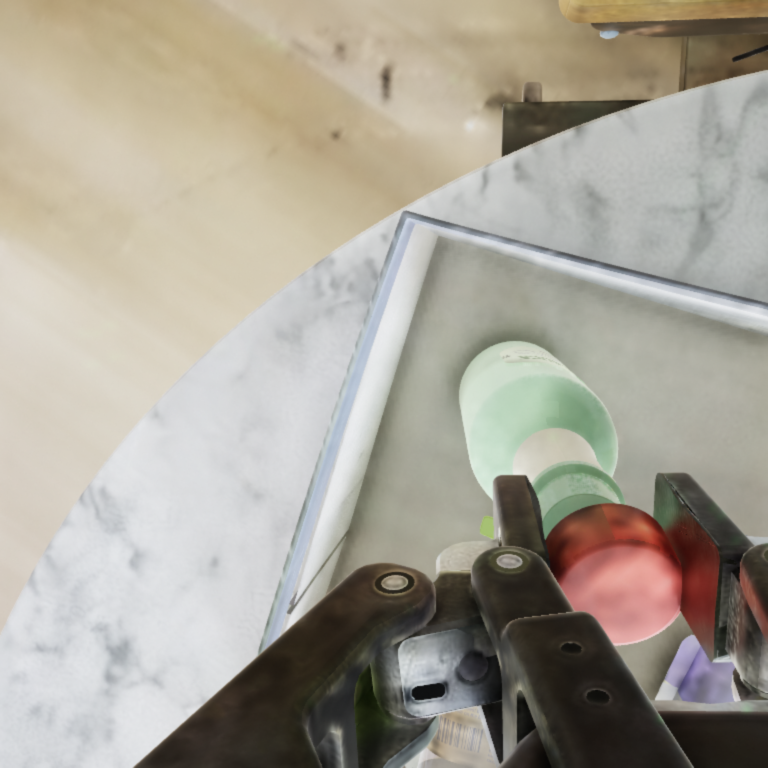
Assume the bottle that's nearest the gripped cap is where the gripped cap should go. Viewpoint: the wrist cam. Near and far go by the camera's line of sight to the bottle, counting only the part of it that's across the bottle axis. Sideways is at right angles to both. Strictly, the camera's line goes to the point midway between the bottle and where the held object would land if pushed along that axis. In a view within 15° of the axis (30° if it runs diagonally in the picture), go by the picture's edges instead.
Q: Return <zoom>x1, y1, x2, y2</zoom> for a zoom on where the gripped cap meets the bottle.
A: <zoom>530, 450, 750, 670</zoom>
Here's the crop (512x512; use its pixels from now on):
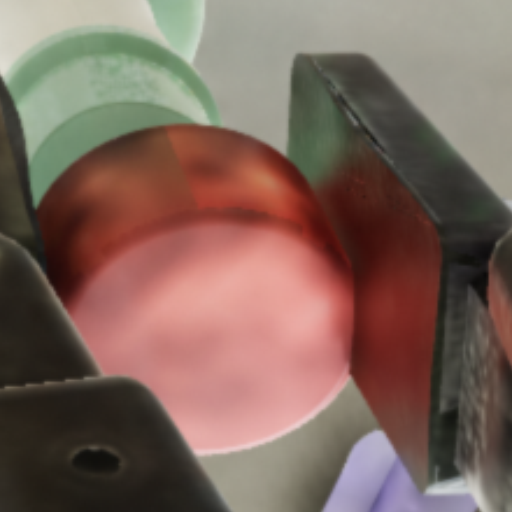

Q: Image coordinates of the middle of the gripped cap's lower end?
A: (173, 245)

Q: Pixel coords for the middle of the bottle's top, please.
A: (130, 206)

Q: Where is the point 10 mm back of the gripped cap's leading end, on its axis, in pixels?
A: (200, 315)

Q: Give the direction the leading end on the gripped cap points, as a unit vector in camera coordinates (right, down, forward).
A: [0.03, -0.39, 0.92]

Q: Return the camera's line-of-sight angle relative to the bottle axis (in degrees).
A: 21°

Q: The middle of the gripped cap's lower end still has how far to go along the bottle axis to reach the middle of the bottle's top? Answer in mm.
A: 12.1 mm

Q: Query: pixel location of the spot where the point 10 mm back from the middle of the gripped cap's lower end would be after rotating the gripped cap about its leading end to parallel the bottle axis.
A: (191, 288)

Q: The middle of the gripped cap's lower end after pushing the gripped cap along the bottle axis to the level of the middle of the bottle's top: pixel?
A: (154, 200)

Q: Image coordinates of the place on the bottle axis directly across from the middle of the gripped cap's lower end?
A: (147, 252)

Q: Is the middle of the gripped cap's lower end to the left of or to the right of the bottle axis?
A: right

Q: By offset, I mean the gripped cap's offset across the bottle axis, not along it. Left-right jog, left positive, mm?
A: 2.3 mm

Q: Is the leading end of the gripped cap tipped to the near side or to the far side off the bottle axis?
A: near side

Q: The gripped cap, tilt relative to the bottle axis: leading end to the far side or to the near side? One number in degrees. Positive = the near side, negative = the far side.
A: +15
